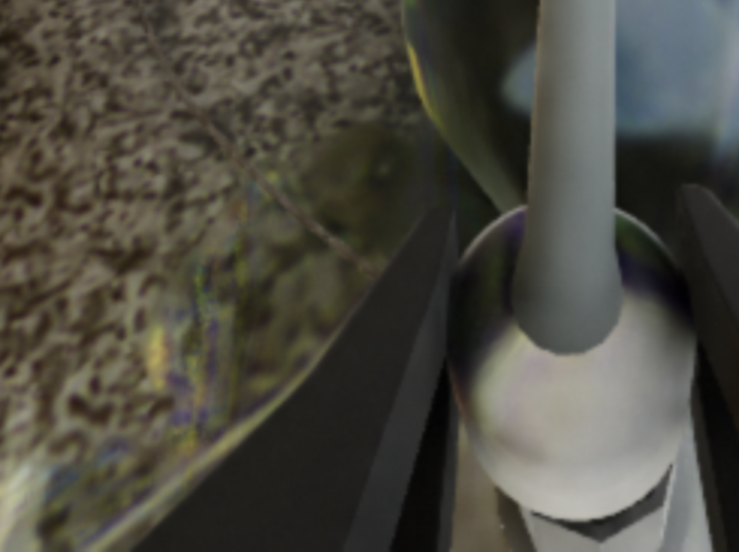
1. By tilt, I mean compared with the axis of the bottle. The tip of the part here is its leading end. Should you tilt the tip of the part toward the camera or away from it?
toward

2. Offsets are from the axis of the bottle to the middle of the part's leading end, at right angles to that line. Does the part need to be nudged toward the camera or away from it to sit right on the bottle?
Toward it

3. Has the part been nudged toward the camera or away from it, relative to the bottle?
Away from it

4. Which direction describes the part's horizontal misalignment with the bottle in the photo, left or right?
Left
